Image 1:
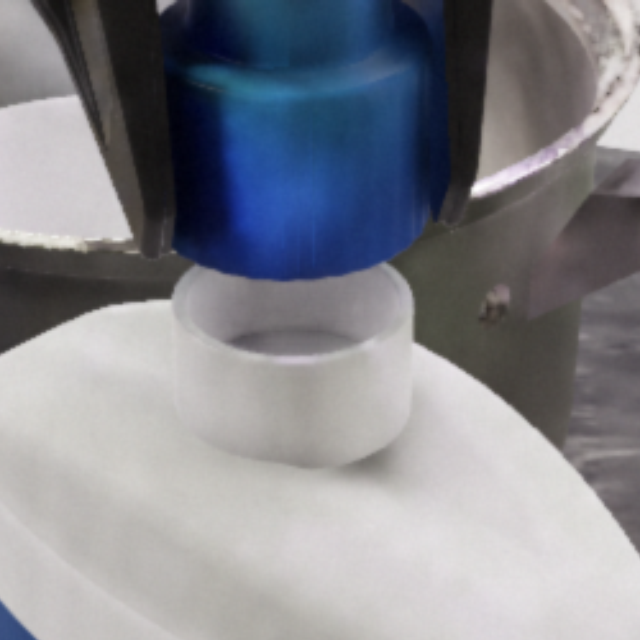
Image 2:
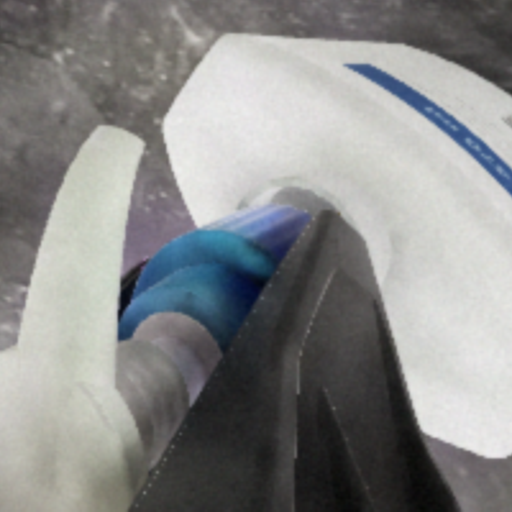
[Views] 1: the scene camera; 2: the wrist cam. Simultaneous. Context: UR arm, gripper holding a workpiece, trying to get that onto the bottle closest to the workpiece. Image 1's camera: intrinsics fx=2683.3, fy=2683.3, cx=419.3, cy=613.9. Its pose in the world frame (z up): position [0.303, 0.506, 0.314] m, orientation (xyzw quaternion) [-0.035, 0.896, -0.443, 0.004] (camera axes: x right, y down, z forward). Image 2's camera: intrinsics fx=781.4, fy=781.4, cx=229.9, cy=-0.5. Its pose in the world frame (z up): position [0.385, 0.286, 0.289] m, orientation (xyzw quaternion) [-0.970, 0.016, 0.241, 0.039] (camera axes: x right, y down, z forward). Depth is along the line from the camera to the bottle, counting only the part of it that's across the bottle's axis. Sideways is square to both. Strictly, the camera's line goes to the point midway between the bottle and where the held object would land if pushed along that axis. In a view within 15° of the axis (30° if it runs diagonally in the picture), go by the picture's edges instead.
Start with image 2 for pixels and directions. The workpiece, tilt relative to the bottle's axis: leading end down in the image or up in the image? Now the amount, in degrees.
1° up
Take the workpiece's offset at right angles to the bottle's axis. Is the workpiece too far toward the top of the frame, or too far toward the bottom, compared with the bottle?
Too far toward the bottom
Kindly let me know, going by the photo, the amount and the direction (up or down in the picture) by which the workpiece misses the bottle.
Down, 4.5 mm
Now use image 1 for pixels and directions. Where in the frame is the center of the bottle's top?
[292, 297]
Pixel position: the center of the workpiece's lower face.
[290, 215]
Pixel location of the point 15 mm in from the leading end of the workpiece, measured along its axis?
[288, 88]
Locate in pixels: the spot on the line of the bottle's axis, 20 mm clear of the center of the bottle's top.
[291, 131]
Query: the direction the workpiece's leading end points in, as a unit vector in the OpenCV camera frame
[-0.02, 0.80, 0.60]
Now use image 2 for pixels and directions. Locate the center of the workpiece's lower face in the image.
[279, 297]
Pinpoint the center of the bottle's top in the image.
[292, 255]
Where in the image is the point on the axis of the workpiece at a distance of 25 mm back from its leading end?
[202, 349]
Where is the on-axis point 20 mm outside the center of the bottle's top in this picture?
[238, 285]
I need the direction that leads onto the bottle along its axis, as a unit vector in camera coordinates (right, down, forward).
[0.47, 0.07, 0.88]
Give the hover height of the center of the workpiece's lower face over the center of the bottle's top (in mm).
7.4
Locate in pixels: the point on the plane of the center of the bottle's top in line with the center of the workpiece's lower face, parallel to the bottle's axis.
[297, 285]
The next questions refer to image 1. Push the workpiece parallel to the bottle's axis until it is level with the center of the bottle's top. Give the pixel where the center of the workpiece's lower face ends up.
[290, 274]
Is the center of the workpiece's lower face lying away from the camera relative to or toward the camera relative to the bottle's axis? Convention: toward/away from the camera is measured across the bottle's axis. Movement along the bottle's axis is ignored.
away
